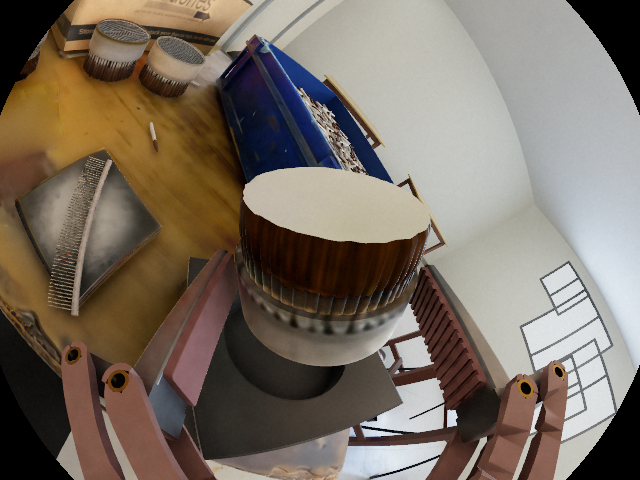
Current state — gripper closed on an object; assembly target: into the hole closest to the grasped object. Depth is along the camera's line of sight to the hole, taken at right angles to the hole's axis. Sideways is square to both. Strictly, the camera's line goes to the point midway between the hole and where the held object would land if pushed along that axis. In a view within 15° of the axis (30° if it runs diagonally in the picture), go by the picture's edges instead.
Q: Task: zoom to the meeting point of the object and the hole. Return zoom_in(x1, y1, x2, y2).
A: zoom_in(80, 100, 460, 480)
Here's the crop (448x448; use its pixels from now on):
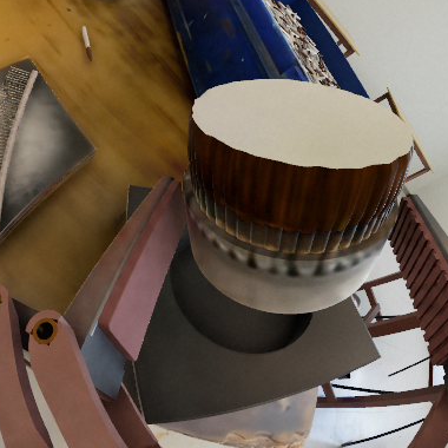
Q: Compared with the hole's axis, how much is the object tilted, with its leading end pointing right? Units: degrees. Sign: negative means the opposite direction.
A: 18.7
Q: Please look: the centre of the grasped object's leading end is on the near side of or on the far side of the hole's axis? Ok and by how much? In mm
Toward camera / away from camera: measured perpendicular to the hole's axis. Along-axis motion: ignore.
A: Near side, 0.5 mm
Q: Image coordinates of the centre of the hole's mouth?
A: (247, 280)
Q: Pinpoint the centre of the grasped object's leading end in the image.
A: (284, 231)
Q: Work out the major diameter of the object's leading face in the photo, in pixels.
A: 185 px
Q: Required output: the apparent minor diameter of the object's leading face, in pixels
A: 134 px
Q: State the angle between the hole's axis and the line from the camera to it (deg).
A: 36.7 degrees
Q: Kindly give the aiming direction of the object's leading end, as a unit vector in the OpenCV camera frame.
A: [-0.11, 0.84, 0.53]
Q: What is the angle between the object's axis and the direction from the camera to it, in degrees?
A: 44.8 degrees
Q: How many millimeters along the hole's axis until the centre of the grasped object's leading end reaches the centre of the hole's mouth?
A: 45.4 mm
